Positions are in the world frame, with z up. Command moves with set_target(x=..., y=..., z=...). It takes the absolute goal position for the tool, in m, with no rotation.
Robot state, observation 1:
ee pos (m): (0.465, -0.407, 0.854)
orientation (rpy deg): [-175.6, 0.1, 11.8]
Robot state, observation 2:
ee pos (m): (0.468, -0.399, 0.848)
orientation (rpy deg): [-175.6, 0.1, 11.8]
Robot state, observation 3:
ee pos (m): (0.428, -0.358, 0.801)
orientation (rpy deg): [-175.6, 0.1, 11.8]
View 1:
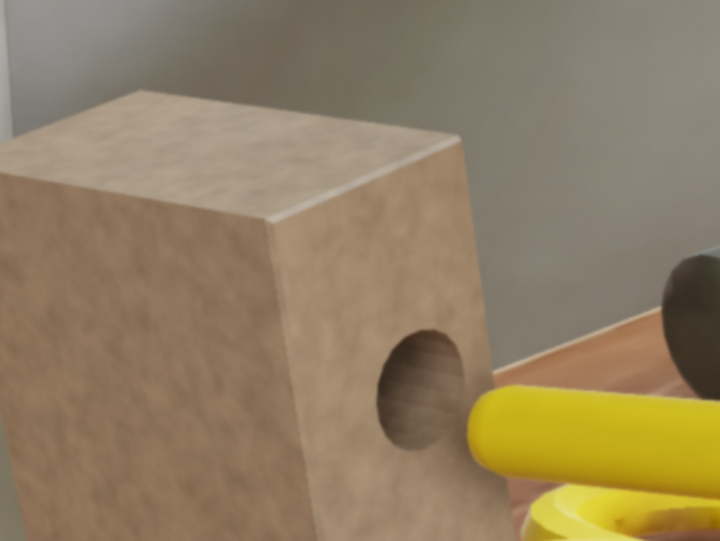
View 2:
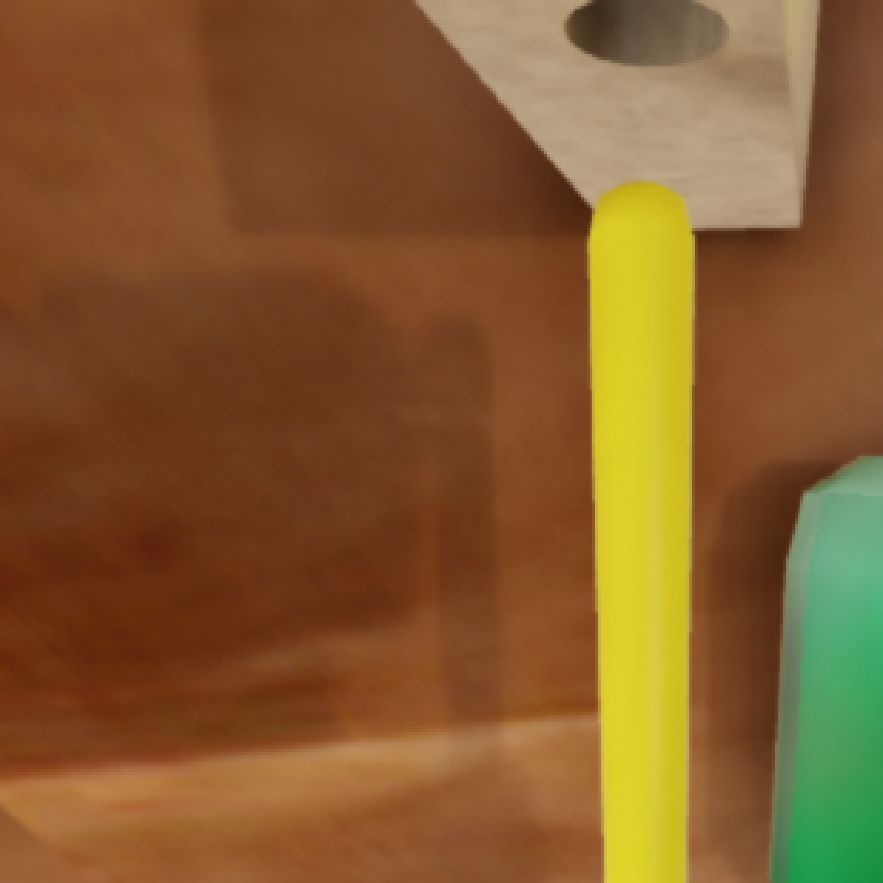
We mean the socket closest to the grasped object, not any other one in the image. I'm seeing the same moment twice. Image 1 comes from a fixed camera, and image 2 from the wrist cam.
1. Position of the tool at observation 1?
(0.465, -0.407, 0.854)
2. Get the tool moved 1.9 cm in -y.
set_target(x=0.428, y=-0.377, z=0.801)
